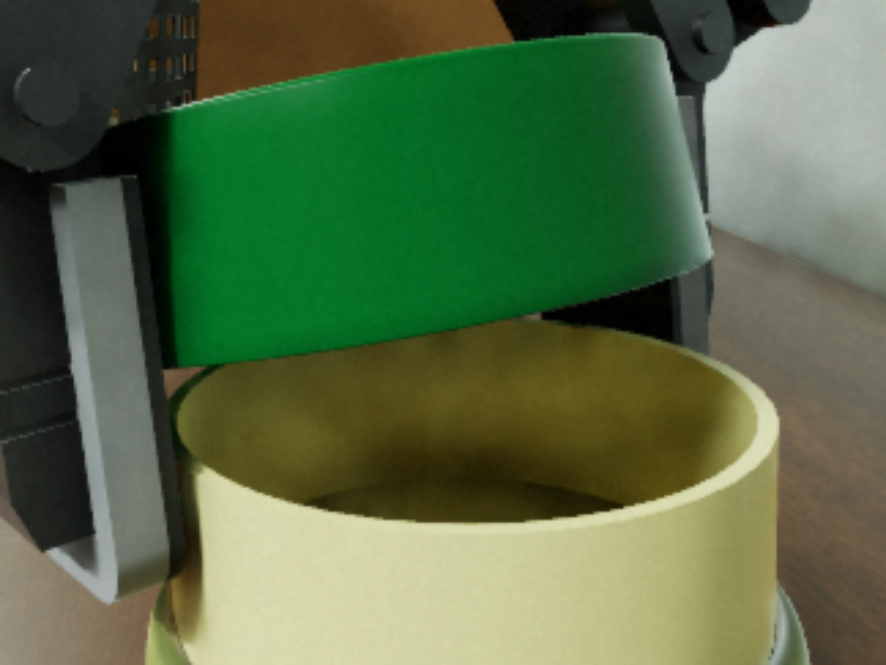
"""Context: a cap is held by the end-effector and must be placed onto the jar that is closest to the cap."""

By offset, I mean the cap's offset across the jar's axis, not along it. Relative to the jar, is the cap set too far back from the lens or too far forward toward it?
Too far back from the lens, 9.7 mm.
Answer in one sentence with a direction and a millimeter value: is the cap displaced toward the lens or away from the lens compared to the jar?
It is displaced 9.7 mm away from the lens.
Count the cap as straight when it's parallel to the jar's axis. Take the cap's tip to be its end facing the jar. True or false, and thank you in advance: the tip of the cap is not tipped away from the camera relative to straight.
True
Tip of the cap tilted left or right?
Right
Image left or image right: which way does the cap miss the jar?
Image left
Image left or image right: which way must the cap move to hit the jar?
Image right
